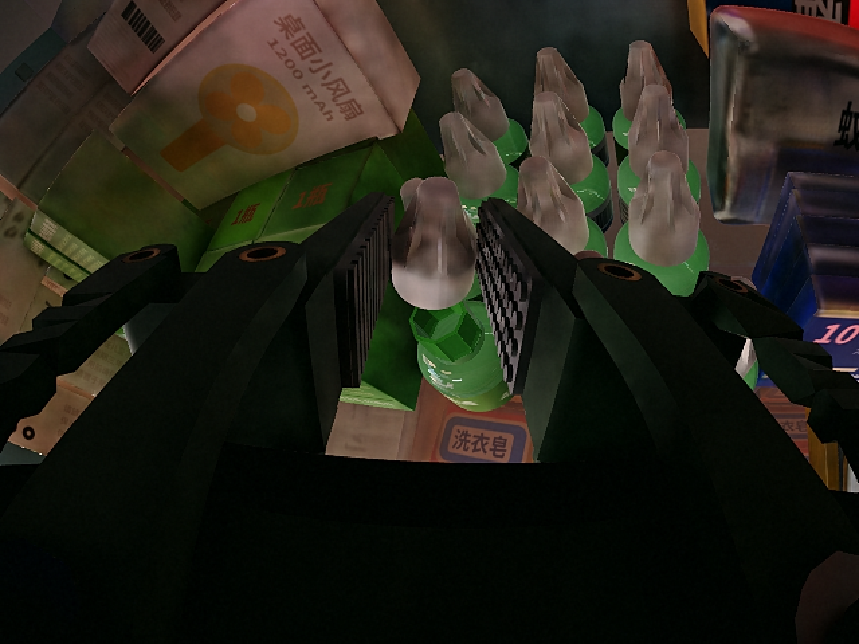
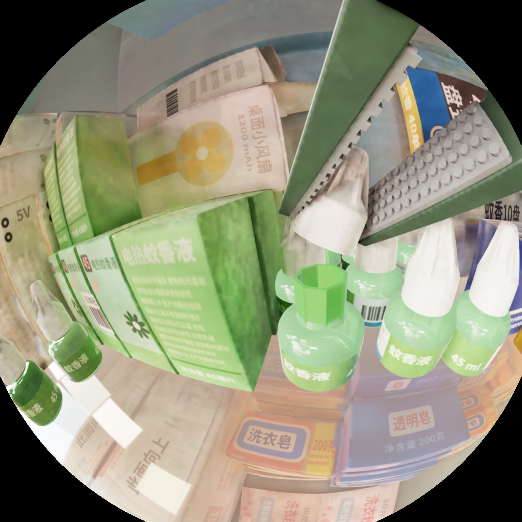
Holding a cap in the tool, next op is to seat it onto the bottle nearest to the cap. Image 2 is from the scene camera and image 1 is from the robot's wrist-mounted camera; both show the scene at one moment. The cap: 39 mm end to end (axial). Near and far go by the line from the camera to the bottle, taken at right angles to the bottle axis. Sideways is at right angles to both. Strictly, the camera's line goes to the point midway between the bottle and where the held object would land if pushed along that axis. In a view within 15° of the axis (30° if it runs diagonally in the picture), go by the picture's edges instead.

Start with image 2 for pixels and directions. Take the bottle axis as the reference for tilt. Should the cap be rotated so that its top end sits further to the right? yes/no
no

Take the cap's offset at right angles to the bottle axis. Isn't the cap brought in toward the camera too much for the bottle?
No

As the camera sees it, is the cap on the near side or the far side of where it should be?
the far side

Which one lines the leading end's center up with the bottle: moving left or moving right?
left

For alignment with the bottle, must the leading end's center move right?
no

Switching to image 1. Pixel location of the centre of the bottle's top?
[437, 315]

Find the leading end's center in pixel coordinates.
[432, 274]

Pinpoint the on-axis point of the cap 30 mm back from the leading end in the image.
[436, 211]

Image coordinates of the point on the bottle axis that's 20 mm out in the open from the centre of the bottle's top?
[410, 285]

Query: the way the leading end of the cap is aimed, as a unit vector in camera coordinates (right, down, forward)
[-0.03, 0.46, 0.89]

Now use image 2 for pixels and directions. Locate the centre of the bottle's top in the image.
[321, 275]

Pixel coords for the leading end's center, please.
[322, 239]

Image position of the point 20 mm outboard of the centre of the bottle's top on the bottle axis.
[318, 224]

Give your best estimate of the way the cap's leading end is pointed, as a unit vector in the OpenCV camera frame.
[-0.30, 0.86, 0.41]

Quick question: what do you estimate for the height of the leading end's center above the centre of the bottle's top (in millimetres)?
11.1 mm

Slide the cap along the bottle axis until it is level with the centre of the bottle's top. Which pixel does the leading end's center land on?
[323, 264]

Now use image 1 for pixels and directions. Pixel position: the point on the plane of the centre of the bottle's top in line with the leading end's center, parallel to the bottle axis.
[445, 291]
